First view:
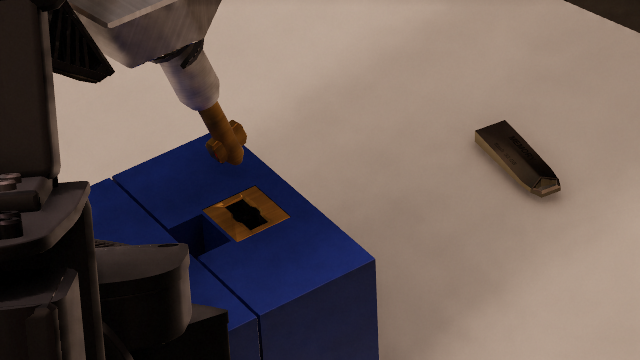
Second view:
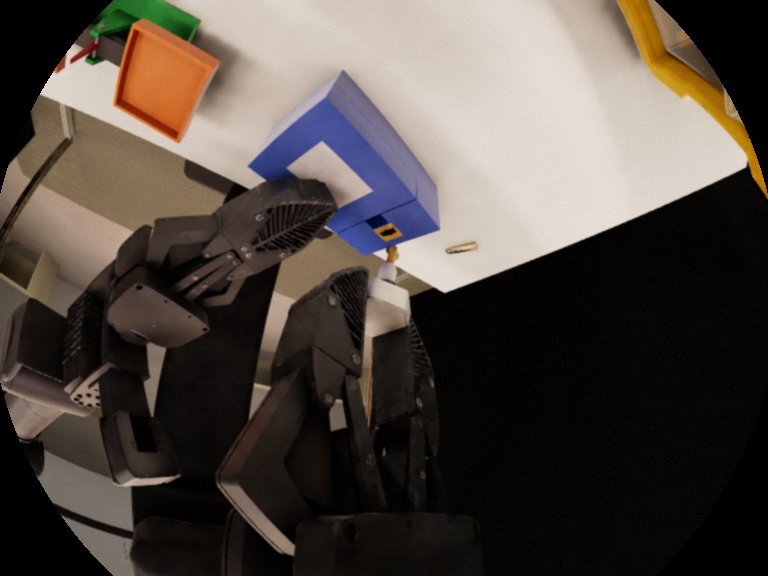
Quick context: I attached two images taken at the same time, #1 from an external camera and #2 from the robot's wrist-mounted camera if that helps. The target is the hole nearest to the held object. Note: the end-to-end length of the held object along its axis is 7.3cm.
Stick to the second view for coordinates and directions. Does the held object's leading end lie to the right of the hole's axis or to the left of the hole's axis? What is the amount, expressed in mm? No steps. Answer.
5.2 mm right
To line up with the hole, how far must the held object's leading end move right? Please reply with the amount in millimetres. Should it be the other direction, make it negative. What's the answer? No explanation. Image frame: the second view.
-5.2
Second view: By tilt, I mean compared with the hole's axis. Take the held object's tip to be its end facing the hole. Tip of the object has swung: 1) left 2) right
2
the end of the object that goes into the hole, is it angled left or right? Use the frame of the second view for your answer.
right
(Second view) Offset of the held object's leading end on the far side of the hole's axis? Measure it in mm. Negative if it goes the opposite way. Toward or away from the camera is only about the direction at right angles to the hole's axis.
-1.7
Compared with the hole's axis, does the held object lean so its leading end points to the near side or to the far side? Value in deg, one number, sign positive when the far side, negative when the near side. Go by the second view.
17
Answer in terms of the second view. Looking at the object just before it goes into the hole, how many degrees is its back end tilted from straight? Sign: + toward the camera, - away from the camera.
+17°
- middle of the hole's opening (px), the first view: [246, 213]
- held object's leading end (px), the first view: [237, 161]
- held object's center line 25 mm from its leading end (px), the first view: [204, 99]
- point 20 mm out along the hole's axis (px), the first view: [241, 156]
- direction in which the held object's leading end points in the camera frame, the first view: [0.34, 0.67, 0.66]
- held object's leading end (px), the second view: [394, 246]
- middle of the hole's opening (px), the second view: [388, 232]
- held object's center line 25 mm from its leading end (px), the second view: [389, 267]
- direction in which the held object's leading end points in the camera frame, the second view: [0.17, -0.70, 0.69]
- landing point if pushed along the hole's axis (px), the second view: [394, 232]
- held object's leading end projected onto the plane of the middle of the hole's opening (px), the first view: [240, 201]
